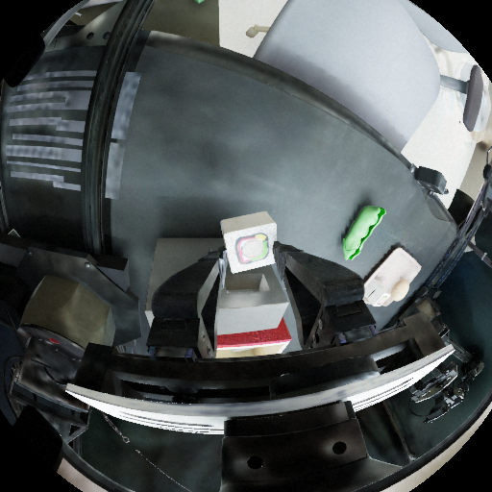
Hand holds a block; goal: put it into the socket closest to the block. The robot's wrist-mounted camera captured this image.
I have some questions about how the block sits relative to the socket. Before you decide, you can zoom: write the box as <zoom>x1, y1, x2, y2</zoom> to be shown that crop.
<zoom>190, 210, 290, 310</zoom>
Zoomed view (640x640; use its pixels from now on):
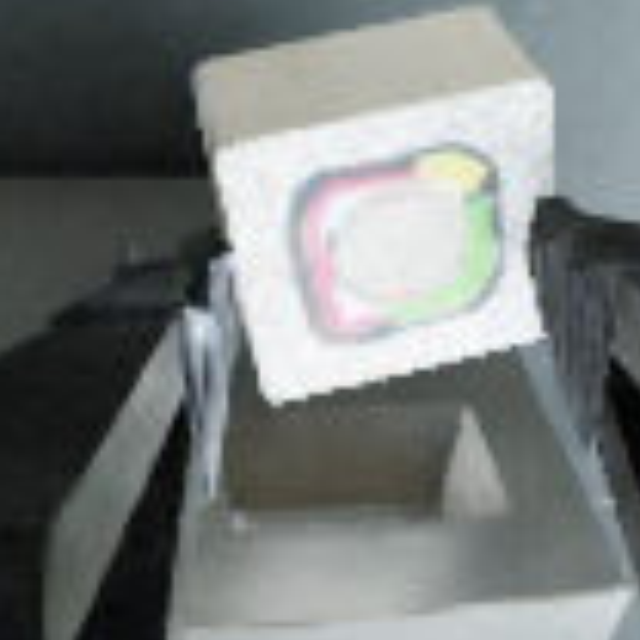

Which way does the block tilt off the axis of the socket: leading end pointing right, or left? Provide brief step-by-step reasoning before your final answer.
Leading end at (393, 320)
30 mm back along its center line: (370, 117)
If it were straight, that would be at (437, 118)
The difference has a component of 64.9 px left
At about 8.73 px/mm, that's 64.9 / 8.73 = 7.4 mm
Its back end leans asin(7.4 / 30) = 14° that way, so its leading end points right
So: Right

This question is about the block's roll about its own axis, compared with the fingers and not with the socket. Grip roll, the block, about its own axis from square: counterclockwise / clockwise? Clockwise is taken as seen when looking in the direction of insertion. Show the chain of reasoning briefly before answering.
Across its leading end, its midline runs from (252, 353) to (529, 288)
Square in the fingers, that would run from (250, 337) to (535, 302)
So it's rolled about 10° counterclockwise
So: Counterclockwise

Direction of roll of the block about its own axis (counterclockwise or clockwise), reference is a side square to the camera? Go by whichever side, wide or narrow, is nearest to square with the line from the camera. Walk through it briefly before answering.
Across its leading end, its midline runs from (252, 353) to (529, 288)
Square to the camera, that would run from (250, 335) to (536, 304)
So it's rolled about 11° counterclockwise
So: Counterclockwise

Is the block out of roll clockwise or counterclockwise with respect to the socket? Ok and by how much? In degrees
0°

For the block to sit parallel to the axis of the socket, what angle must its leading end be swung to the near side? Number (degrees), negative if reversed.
+3
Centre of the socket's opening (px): (359, 463)
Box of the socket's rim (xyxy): [209, 400, 514, 534]
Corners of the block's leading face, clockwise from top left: (238, 305), (504, 244), (557, 336), (266, 406)
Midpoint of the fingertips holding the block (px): (374, 240)
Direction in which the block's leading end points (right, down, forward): [0.10, 0.81, 0.57]
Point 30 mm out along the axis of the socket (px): (396, 295)
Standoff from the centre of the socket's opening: 26.1 mm
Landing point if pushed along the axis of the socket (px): (361, 464)
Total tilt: 15°
